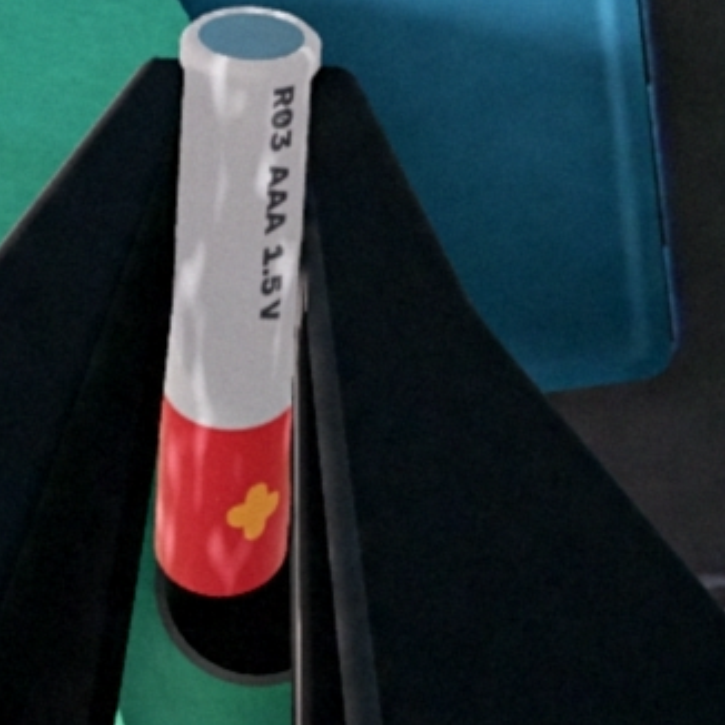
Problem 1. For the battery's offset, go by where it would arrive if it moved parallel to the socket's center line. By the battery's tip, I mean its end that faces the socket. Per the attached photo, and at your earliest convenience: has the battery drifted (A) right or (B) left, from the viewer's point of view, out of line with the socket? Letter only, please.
B
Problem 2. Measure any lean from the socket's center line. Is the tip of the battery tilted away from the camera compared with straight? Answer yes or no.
no
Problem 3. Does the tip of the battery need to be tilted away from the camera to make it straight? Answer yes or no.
yes
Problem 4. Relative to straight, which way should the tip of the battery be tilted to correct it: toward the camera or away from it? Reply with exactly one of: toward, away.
away
